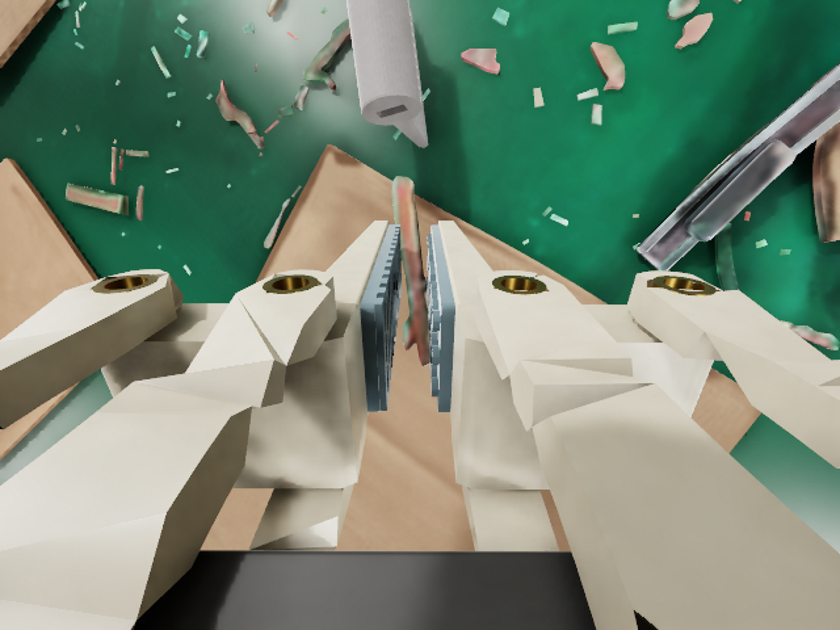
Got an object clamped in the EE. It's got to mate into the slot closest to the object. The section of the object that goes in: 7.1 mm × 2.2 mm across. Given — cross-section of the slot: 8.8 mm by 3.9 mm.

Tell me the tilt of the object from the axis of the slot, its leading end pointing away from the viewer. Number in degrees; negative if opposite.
+15

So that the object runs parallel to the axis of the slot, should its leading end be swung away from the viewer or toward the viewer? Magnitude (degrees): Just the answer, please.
15° toward
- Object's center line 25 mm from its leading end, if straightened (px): (411, 258)
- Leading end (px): (400, 176)

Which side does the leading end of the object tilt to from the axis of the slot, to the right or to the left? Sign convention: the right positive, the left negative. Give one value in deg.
0
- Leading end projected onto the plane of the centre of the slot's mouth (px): (393, 117)

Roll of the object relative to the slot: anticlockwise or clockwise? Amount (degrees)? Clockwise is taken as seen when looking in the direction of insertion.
9° clockwise
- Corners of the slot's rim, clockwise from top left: (375, 112), (403, 104), (408, 110), (380, 118)
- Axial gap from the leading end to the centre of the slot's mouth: 17.8 mm

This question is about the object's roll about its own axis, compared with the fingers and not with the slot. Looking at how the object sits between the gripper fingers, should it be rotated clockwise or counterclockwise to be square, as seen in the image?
Clockwise

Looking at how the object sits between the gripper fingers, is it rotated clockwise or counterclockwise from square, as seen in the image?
Counterclockwise

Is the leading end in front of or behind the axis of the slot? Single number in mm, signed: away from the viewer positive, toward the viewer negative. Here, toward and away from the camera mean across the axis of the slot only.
+3.8

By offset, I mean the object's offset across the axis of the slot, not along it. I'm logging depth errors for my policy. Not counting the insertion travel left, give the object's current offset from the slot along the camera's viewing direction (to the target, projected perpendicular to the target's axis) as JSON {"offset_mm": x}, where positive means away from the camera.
{"offset_mm": 3.8}
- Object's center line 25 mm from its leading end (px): (410, 253)
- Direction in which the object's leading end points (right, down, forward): [-0.12, -0.97, 0.20]
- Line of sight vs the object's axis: 58°
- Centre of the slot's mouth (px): (391, 111)
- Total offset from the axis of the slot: 3.8 mm
